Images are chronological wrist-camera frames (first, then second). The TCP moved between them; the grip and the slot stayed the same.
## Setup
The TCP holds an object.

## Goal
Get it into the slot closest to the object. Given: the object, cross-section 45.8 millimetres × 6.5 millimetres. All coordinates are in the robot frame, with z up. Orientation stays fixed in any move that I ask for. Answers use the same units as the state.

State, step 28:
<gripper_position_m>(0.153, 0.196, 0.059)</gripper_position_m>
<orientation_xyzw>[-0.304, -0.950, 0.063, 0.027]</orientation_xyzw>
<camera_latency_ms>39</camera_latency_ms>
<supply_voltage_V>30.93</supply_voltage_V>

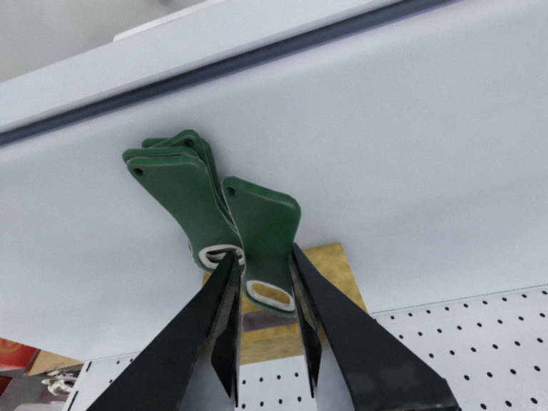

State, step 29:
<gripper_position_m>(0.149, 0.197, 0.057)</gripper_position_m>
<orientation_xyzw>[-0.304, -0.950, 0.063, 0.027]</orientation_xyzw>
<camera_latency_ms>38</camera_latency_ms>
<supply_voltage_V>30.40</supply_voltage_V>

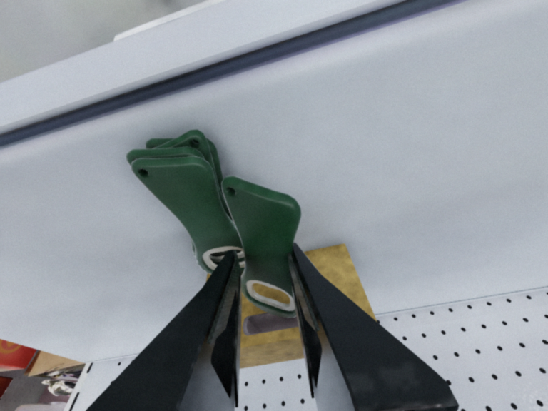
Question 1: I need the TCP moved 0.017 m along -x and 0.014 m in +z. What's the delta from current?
(-0.017, 0.000, 0.014)
